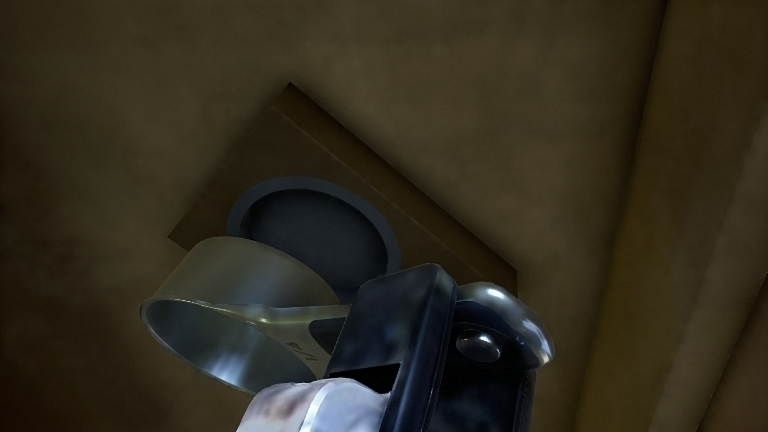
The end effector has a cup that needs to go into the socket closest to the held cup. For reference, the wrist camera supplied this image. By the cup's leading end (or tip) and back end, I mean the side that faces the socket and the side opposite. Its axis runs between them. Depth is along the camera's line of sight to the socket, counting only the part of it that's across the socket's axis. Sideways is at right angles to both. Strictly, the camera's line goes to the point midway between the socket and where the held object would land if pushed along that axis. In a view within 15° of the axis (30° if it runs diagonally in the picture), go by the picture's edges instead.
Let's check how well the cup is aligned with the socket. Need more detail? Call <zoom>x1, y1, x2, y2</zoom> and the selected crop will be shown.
<zoom>110, 70, 440, 400</zoom>
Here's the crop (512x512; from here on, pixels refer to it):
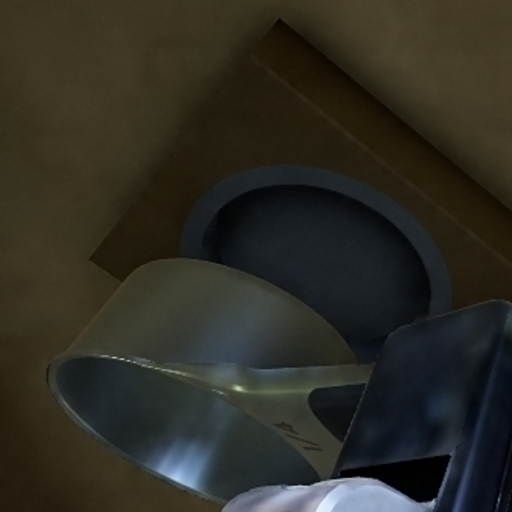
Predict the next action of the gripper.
Tilt the cup's back end 3° right and 15° to the near side, pivoting on its leading end. Move the cup 8.6 mm right and 3.8 mm to the far side. Then guide it straight in.
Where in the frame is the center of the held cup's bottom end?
(246, 337)
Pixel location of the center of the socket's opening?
(314, 283)
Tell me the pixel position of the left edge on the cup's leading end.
(130, 280)
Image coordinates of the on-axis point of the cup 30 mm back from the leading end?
(176, 465)
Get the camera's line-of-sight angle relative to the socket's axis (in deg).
44°
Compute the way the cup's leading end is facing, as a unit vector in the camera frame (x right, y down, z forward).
[0.31, -0.73, 0.61]
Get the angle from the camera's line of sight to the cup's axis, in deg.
65°
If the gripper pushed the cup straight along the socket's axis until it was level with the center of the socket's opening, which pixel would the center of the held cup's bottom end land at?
(286, 258)
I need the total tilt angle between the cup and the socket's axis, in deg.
16°
